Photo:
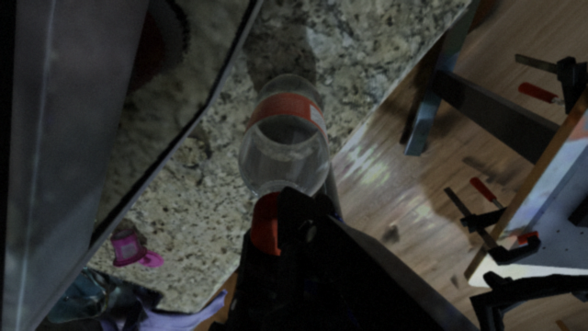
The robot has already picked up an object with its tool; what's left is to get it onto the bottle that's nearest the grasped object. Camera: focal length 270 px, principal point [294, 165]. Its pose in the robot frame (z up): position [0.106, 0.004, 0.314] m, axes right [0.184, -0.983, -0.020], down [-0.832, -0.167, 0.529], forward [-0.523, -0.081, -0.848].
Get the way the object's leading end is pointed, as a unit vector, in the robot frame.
[0.02, 0.03, -1.00]
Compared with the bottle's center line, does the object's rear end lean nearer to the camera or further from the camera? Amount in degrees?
Further, 1°
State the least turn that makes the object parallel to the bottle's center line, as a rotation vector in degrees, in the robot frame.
[-2, 1, 0]
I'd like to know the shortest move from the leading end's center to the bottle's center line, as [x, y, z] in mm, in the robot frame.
[-2.1, 0.1, 0.0]
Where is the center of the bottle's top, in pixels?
[280, 203]
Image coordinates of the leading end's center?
[279, 211]
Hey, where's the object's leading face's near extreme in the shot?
[281, 191]
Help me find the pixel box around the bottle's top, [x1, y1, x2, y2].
[253, 181, 307, 223]
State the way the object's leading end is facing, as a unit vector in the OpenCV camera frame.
[-0.01, -0.55, 0.84]
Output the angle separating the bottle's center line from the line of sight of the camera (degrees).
40°
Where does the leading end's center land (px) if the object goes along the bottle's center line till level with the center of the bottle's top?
[280, 201]
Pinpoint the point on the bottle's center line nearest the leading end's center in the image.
[279, 214]
